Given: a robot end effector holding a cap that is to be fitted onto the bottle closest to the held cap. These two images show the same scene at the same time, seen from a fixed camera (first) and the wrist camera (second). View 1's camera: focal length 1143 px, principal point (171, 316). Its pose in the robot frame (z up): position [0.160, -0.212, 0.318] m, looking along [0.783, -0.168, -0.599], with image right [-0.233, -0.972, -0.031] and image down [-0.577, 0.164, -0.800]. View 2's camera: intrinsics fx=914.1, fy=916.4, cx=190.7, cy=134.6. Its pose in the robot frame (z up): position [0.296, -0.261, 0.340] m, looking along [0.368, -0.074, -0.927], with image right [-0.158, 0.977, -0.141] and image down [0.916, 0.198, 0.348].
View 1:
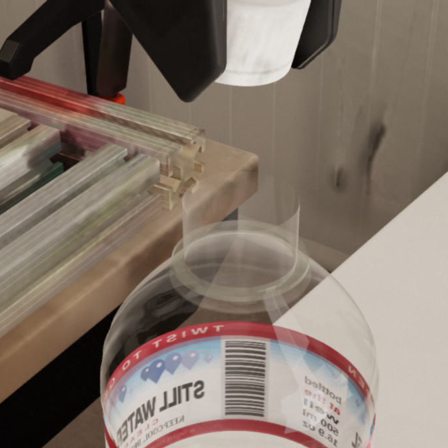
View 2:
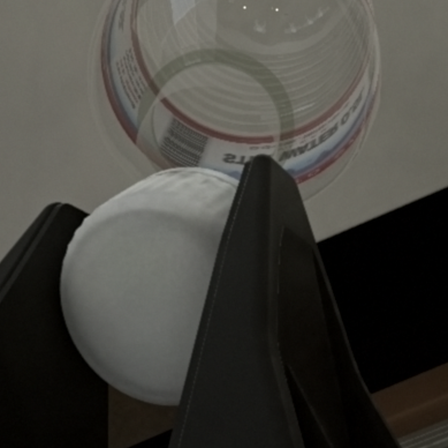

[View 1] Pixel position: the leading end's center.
(220, 44)
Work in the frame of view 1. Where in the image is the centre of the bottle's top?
(240, 255)
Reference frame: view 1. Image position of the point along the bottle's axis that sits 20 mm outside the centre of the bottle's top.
(240, 174)
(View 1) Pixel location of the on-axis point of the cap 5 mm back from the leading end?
(226, 21)
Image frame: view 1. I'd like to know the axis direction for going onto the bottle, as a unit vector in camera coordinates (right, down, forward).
[0.03, 0.80, 0.60]
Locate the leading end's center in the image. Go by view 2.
(194, 268)
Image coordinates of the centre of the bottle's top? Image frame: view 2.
(214, 127)
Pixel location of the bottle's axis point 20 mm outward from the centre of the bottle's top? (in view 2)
(200, 168)
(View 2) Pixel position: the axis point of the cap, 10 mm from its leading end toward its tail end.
(170, 290)
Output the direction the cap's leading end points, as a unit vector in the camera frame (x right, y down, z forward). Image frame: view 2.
[0.32, -0.16, 0.93]
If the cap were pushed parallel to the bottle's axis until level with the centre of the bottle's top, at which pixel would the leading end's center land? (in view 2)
(229, 146)
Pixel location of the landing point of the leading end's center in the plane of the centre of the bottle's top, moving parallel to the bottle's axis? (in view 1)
(221, 250)
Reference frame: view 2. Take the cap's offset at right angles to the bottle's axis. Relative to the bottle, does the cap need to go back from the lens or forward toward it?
Forward toward the lens, 2.7 mm.
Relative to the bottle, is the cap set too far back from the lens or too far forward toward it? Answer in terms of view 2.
Too far back from the lens, 2.7 mm.
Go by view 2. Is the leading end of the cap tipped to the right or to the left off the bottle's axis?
Right
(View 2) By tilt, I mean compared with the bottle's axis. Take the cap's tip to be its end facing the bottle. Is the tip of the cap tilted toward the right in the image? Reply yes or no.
yes
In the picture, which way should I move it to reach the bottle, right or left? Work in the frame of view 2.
left
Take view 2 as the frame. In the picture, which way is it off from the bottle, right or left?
right
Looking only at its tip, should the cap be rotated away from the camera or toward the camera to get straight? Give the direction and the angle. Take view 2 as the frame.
Toward the camera, 7°
